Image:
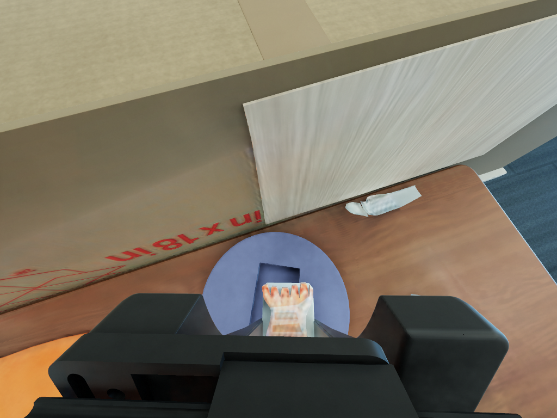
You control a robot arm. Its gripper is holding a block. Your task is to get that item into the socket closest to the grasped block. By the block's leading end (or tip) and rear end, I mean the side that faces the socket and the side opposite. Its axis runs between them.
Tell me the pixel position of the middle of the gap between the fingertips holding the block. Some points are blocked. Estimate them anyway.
(286, 323)
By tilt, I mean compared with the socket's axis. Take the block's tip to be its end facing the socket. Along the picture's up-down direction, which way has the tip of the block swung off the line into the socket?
Upward
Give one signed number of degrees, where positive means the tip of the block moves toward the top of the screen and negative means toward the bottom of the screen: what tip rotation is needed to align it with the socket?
-5
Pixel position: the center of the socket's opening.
(274, 305)
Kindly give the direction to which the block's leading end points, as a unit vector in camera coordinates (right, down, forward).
[0.04, 0.23, 0.97]
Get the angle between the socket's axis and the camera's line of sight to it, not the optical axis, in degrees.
10 degrees
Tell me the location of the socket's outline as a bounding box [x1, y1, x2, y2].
[245, 262, 300, 355]
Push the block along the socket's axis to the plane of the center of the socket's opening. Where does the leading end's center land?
(287, 321)
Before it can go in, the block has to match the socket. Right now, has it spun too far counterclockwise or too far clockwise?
counterclockwise
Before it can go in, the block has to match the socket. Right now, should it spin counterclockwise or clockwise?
clockwise
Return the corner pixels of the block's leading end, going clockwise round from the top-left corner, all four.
(266, 282), (309, 282), (312, 377), (264, 376)
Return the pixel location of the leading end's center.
(288, 327)
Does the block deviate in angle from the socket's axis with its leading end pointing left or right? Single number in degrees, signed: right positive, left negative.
2
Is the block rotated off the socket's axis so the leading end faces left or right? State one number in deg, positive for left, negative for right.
-2
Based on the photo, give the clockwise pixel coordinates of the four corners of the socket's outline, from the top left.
(259, 262), (300, 268), (291, 355), (245, 347)
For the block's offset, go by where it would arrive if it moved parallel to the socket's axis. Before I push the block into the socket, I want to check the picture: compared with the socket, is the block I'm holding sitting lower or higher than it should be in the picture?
lower
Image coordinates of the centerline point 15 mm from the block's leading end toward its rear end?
(288, 335)
